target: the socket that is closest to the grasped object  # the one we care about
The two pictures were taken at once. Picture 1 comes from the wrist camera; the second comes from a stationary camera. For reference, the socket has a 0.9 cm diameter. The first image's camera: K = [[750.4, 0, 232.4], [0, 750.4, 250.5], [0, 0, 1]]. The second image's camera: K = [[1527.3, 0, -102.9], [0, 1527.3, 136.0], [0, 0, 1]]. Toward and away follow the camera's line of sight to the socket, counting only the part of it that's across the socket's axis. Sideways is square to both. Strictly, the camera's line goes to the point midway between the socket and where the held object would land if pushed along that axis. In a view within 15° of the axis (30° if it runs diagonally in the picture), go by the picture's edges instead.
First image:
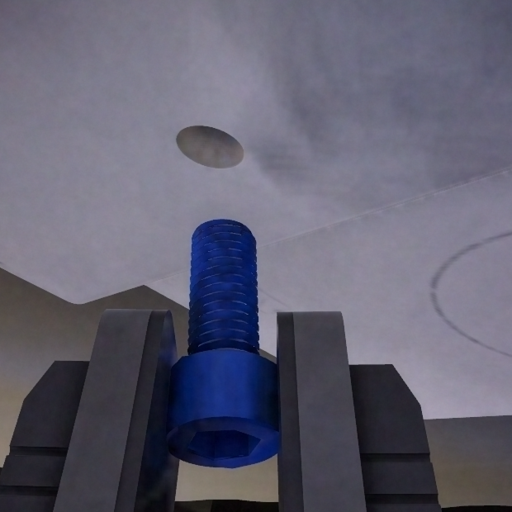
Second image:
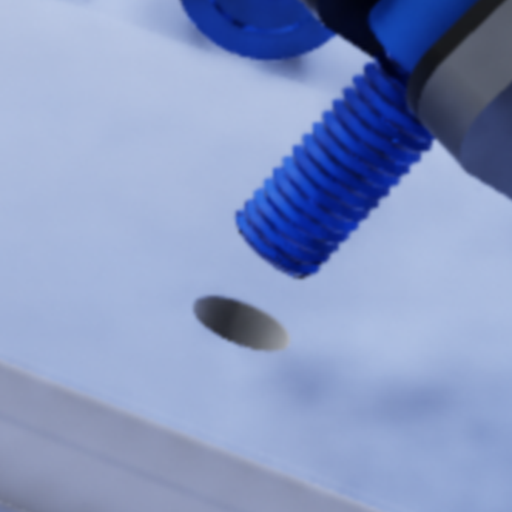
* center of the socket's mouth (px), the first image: x=209, y=148
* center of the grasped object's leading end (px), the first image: x=223, y=239
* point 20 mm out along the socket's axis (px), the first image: x=168, y=283
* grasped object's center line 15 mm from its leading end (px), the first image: x=224, y=337
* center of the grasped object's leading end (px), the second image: x=272, y=246
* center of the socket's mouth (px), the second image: x=241, y=321
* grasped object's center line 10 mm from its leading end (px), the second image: x=348, y=161
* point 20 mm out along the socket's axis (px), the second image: x=319, y=126
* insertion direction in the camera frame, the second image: [-0.25, 0.89, 0.38]
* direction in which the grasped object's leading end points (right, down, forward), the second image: [-0.51, 0.73, 0.46]
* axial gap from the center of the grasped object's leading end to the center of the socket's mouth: 10.5 mm
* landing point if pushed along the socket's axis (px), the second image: x=231, y=349
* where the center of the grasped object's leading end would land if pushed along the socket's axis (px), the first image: x=242, y=173

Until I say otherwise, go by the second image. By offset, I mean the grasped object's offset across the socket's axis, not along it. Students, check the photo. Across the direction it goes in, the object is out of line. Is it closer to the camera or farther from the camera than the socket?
Closer

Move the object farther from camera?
Yes

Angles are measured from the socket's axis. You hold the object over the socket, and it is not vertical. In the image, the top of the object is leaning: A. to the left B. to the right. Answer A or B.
B

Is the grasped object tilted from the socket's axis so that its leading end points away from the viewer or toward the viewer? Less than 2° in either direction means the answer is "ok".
ok

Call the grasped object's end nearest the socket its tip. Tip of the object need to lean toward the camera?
Yes

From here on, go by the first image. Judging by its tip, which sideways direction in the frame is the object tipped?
Left

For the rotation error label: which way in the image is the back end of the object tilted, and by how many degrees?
Right, 12°
